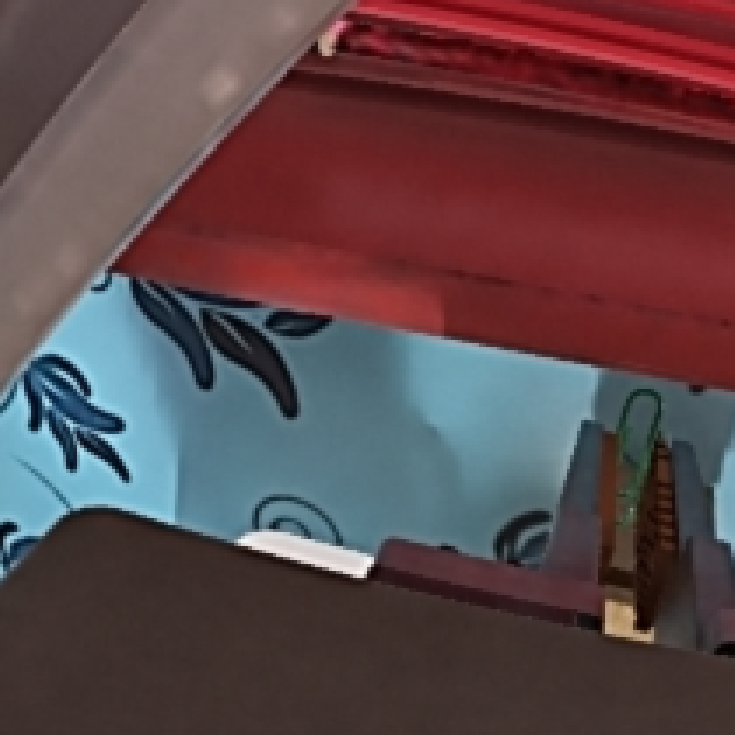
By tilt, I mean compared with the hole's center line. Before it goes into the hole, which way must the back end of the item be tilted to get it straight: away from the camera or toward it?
The back end must be tilted 6° toward the camera.

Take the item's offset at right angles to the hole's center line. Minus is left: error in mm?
-5.6 mm

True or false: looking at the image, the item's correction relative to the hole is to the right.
True

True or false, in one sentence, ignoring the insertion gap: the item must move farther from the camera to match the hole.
True, it must move farther from the camera.

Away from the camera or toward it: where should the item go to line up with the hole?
Away from it

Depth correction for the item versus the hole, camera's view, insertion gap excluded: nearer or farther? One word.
farther
